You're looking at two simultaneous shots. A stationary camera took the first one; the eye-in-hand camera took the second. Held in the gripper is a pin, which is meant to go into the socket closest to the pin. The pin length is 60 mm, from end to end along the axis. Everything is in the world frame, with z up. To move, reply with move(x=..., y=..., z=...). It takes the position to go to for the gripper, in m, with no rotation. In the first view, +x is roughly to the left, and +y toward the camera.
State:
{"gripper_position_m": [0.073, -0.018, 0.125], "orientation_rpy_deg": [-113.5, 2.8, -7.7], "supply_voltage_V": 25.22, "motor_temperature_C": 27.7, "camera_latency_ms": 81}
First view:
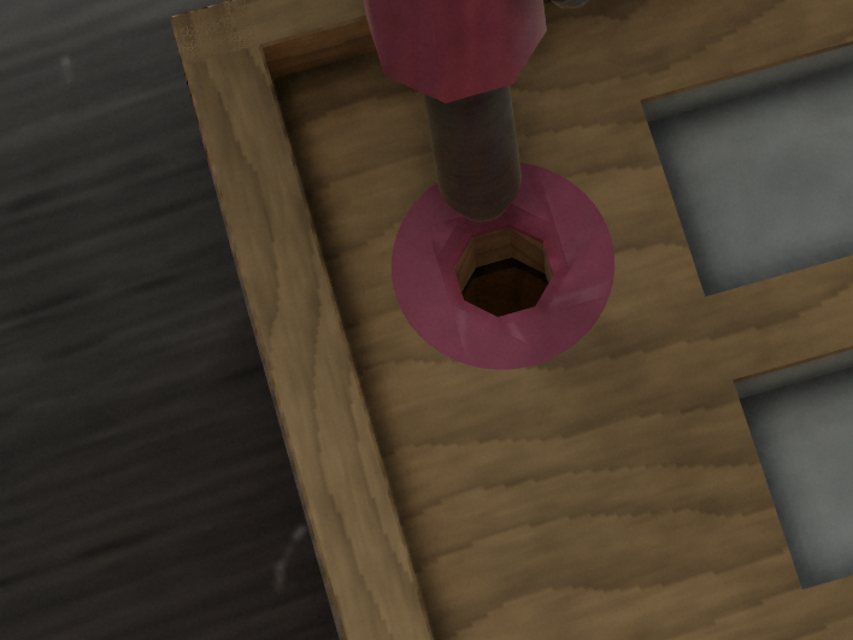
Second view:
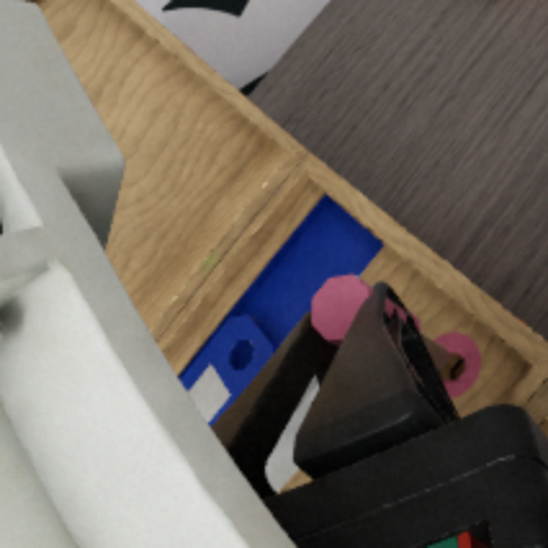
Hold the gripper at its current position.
move(x=0.073, y=-0.018, z=0.125)
